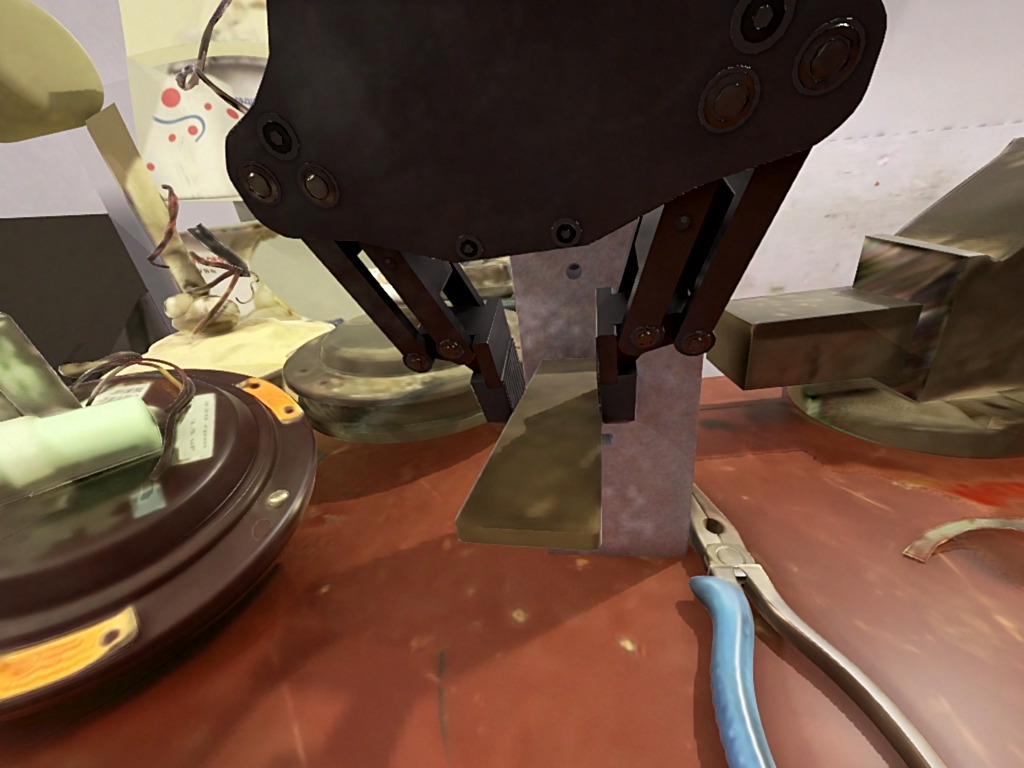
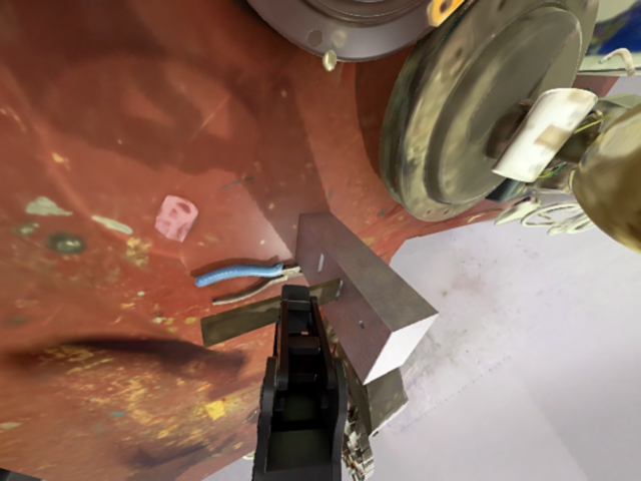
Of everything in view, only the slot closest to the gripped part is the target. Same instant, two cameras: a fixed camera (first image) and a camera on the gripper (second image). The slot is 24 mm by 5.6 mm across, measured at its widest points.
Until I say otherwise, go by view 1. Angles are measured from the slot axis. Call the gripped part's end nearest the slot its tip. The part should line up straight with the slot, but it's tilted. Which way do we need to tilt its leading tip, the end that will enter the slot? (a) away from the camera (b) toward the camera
b

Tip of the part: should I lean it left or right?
Left.

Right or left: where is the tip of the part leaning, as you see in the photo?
right

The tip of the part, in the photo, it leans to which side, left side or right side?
right

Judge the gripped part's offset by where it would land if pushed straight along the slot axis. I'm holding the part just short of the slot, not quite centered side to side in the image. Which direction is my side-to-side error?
Leftward.

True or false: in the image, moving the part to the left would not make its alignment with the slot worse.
False

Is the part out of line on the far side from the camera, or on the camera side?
On the camera side, 1.6 mm.
